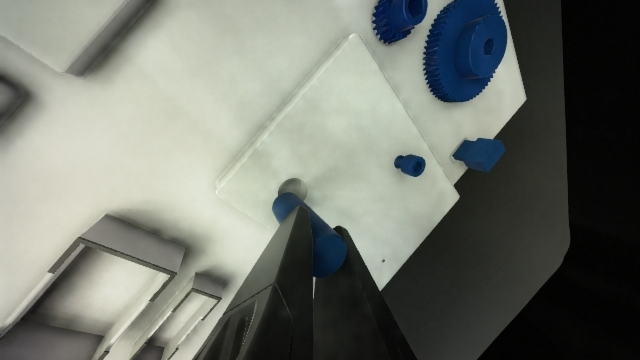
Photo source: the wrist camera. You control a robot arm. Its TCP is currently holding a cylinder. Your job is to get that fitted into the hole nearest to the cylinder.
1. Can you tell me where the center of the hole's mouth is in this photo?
(293, 192)

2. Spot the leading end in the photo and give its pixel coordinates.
(286, 206)

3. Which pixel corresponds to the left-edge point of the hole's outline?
(278, 195)

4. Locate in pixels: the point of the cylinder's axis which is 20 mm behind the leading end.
(298, 221)

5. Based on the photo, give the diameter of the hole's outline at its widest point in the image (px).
31

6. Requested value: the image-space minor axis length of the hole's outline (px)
27

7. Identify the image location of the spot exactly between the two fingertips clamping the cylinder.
(311, 221)

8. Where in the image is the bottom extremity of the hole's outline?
(293, 206)

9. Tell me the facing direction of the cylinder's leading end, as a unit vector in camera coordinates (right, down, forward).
[-0.41, -0.23, 0.88]

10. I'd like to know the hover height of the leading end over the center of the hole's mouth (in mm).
3

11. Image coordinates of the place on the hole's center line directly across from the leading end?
(294, 194)

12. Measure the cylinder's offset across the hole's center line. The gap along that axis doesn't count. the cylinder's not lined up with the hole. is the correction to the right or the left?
to the right

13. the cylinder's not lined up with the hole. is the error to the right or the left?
to the left

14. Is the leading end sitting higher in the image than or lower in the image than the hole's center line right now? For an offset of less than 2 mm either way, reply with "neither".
Lower

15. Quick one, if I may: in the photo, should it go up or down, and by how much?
Up, 6 mm

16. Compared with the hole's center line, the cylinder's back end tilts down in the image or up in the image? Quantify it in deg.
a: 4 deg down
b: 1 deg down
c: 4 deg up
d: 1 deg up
c

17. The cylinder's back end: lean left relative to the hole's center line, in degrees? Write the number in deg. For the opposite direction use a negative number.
-3
